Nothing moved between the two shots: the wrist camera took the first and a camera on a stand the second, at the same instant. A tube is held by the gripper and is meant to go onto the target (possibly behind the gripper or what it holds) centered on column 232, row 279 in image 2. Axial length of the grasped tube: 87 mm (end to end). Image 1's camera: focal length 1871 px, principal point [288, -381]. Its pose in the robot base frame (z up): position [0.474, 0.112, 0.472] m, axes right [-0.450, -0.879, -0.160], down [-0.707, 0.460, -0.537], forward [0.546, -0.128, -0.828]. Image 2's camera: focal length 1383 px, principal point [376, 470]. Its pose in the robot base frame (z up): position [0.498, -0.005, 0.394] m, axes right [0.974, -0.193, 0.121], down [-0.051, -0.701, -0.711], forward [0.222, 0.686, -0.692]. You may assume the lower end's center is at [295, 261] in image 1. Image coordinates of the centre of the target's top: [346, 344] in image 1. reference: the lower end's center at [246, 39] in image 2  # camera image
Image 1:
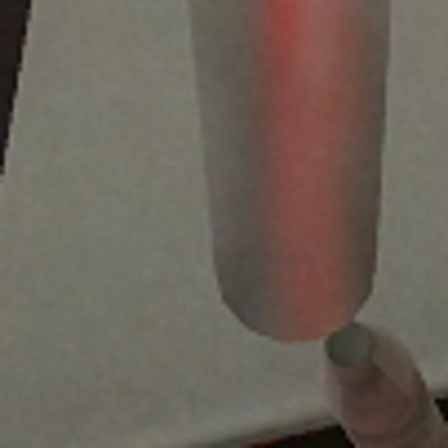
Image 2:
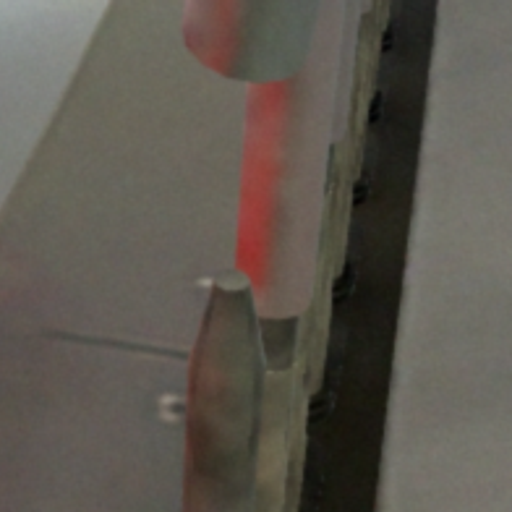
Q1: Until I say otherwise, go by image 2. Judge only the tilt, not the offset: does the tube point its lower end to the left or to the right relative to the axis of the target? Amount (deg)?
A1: left, 6°
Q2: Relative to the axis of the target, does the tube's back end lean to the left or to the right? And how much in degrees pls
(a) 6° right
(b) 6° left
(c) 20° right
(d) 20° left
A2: a
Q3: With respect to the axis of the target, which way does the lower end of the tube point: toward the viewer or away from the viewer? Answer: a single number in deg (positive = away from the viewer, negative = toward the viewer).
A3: +11
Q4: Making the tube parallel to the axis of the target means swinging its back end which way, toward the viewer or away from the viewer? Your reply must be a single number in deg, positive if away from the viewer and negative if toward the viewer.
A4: +11
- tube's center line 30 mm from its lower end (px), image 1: [291, 61]
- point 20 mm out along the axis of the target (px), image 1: [312, 287]
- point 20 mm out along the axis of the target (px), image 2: [242, 115]
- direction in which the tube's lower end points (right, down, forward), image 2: [-0.23, 0.56, 0.80]
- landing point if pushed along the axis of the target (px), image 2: [231, 279]
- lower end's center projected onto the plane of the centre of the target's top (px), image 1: [346, 345]
